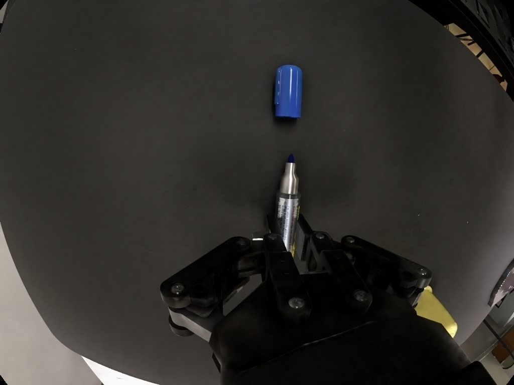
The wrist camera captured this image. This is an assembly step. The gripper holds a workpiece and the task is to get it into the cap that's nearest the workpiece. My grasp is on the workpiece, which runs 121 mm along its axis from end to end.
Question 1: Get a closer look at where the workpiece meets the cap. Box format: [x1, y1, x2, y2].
[250, 100, 360, 210]
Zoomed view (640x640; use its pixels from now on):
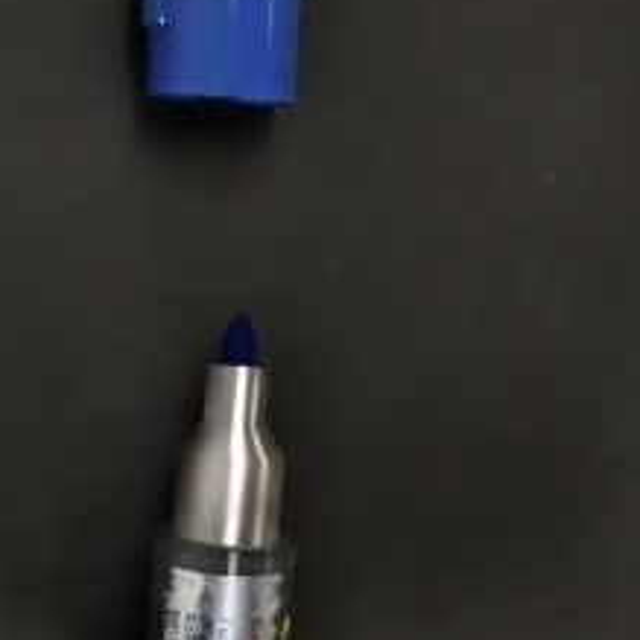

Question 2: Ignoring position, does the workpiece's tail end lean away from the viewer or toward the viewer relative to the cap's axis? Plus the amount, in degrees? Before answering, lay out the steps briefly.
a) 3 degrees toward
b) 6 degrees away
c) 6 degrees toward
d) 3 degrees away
Leading end at (241, 312)
30 mm back along its center line: (223, 553)
If it were straight, that would be at (222, 546)
The difference has a component of 7.9 px toward the viewer
At about 2.58 px/mm, that's 7.9 / 2.58 = 3.1 mm
Its tail end leans asin(3.1 / 30) = 6° that way, so its leading end points away from the viewer
=> c

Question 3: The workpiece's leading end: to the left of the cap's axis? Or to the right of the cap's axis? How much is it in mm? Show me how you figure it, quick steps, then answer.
Leading end at (241, 312), cap at (219, 100)
Gap along the axis ≈ 25.5 mm
Pushed straight in, it lands at (255, 102)
Its miss has a component of 35.3 px to the right
Scale that way ≈ 8.44 px/mm
Offset = 35.3 / 8.44 = 4.2 mm
=> 4.2 mm right

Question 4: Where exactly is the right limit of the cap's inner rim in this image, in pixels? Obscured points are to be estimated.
(275, 104)

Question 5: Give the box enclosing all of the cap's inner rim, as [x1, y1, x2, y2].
[164, 97, 275, 104]

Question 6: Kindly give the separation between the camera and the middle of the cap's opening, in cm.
15.4 cm

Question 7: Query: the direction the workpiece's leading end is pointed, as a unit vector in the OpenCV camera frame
[0.05, -0.97, -0.23]
